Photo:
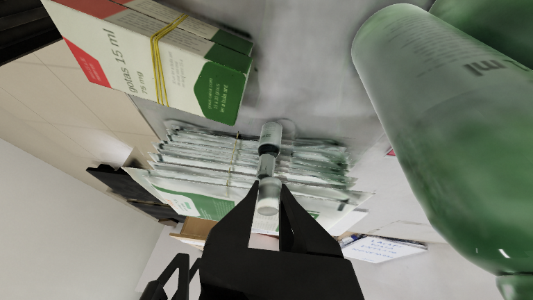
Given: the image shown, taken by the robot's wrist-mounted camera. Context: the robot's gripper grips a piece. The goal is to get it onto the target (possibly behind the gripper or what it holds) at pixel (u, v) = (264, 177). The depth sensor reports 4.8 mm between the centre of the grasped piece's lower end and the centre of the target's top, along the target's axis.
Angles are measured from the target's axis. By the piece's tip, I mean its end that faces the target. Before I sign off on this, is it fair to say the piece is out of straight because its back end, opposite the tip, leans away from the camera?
No
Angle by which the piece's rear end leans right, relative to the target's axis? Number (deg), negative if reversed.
+1
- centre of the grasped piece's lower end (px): (270, 183)
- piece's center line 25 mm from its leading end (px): (268, 206)
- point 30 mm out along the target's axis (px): (260, 207)
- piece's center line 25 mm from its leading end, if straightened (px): (267, 208)
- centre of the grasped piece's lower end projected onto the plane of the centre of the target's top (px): (270, 178)
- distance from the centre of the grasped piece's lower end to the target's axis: 6.1 mm
